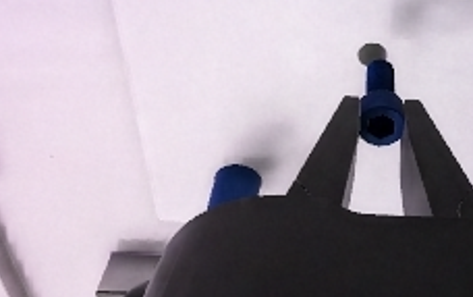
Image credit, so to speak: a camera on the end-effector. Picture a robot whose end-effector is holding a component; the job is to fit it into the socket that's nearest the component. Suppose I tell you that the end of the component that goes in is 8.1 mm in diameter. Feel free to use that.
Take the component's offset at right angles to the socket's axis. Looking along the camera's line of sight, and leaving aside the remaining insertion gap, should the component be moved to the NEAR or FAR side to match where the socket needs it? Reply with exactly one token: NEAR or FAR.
FAR

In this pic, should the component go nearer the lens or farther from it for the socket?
Farther

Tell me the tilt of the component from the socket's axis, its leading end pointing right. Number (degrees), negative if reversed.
0

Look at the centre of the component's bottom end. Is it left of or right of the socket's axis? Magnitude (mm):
right, 2.2 mm

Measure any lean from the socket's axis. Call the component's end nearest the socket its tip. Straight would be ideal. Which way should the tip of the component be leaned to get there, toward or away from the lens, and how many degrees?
Toward the lens, 6°

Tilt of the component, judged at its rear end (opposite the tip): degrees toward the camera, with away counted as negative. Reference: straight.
6°
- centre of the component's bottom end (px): (380, 70)
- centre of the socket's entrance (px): (372, 55)
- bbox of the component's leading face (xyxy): [366, 57, 394, 82]
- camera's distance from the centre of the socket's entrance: 18.9 cm
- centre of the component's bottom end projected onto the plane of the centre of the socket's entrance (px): (379, 48)
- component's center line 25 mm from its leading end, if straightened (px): (381, 127)
